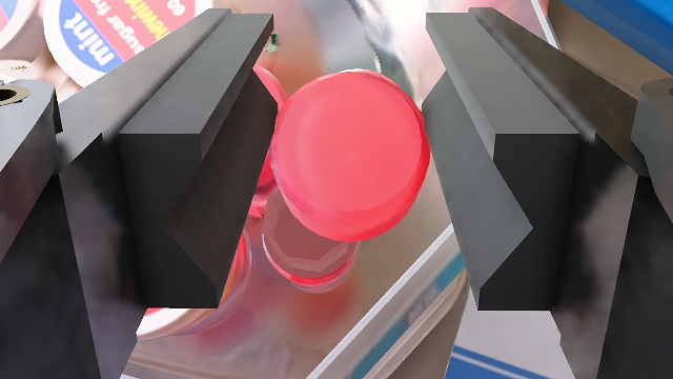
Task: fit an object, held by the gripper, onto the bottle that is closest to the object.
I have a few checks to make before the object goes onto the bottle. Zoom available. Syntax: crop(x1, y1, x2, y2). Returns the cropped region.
crop(190, 0, 490, 300)
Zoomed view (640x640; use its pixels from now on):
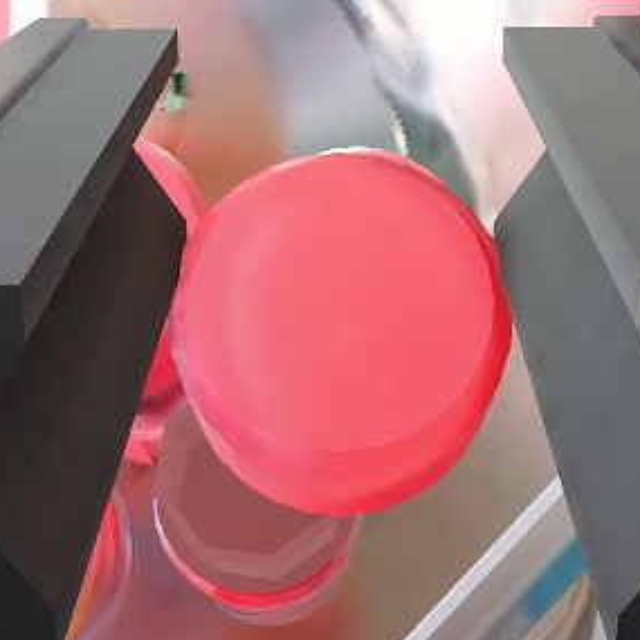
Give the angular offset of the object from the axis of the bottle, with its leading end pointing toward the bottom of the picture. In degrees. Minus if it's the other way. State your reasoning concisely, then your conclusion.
Leading end at (340, 365)
20 mm back along its center line: (340, 299)
If it were straight, that would be at (345, 309)
The difference has a component of 10.4 px toward the top of the picture
At about 11.89 px/mm, that's 10.4 / 11.89 = 0.9 mm
Its top leans asin(0.9 / 20) = 3° that way, so its leading end points toward the bottom of the picture
Answer: 3
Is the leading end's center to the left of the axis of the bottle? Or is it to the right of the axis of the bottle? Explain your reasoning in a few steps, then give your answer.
Leading end at (340, 365), bottle at (250, 470)
Gap along the axis ≈ 34.4 mm
Pushed straight on, it lands at (334, 431)
Its miss has a component of 83.5 px right
Scale that way ≈ 8.39 px/mm
Offset = 83.5 / 8.39 = 10.0 mm
Answer: right
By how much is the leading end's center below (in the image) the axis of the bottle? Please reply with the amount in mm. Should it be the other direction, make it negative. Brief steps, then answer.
Leading end at (340, 365), bottle at (250, 470)
Gap along the axis ≈ 34.4 mm
Pushed straight on, it lands at (334, 431)
Its miss has a component of 39.6 px toward the top of the picture
Scale that way ≈ 8.27 px/mm
Offset = 39.6 / 8.27 = 4.8 mm
Answer: -4.8
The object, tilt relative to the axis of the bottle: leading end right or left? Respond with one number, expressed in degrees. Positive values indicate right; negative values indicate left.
1
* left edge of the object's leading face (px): (188, 366)
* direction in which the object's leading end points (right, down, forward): [0.02, 0.24, 0.97]
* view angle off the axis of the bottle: 9 degrees
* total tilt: 3 degrees
